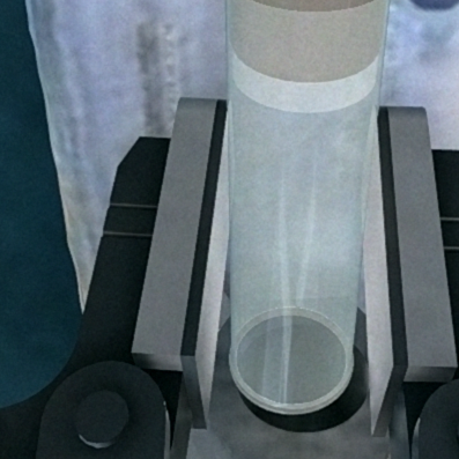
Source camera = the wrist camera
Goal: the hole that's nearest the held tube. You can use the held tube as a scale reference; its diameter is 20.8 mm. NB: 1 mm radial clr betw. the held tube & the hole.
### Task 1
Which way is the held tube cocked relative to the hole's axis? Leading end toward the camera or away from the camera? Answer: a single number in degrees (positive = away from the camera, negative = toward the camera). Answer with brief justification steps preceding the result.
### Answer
If it were straight, the held tube would be seen about 42° from end-on
It's seen about 38° from end-on
Its back end leans 42 - 38 = 4° toward the camera, so its leading end points away from the camera
Answer: 4
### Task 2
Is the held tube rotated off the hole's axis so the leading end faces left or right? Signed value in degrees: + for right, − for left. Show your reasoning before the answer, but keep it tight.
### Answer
Leading end at [291, 360]
50 mm back along its center line: [302, 118]
If it were straight, that would be at [295, 105]
The difference has a component of 6.8 px right
At about 7.38 px/mm, that's 6.8 / 7.38 = 0.9 mm
Its back end leans asin(0.9 / 50) = 1° that way, so its leading end points left
Answer: -1
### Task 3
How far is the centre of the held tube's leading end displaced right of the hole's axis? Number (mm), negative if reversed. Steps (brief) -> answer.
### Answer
Leading end at [291, 360], hole at [303, 374]
Gap along the axis ≈ 3.3 mm
Pushed straight in, it lands at [290, 373]
Its miss has a component of 12.1 px left
Scale that way ≈ 5.89 px/mm
Offset = 12.1 / 5.89 = 2.1 mm
Answer: -2.1
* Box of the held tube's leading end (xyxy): [229, 311, 353, 414]
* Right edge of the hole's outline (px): [370, 376]
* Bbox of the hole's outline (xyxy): [235, 324, 369, 432]
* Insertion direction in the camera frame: [-0.01, 0.87, 0.50]
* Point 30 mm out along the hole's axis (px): [306, 237]
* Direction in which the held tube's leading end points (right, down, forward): [-0.03, 0.83, 0.55]
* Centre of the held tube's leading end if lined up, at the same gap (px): [303, 360]
